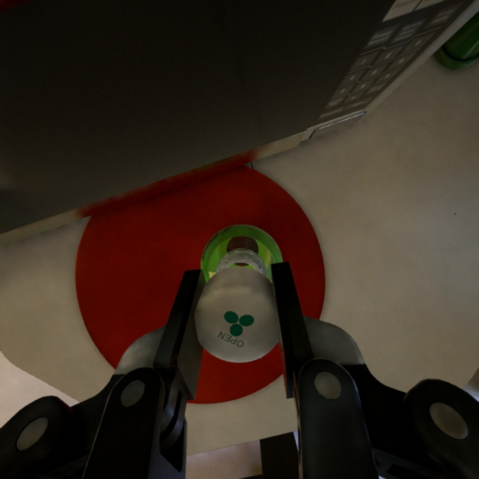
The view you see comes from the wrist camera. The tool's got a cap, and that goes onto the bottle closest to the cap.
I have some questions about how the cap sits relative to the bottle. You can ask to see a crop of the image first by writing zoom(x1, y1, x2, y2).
zoom(170, 230, 290, 350)
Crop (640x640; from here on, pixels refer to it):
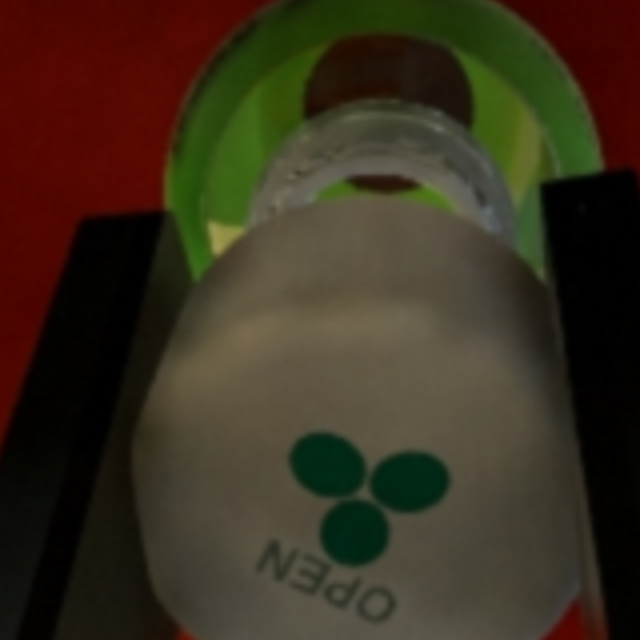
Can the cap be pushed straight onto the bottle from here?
No. Tilt the cap's tail end 14° up in the image, pivoting on its leading end. Then push it straight on.
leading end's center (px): (372, 371)
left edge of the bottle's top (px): (257, 271)
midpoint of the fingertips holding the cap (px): (367, 285)
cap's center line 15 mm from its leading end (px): (360, 498)
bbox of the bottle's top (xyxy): [259, 154, 498, 389]
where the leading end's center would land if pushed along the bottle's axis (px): (377, 274)
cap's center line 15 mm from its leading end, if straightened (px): (367, 444)
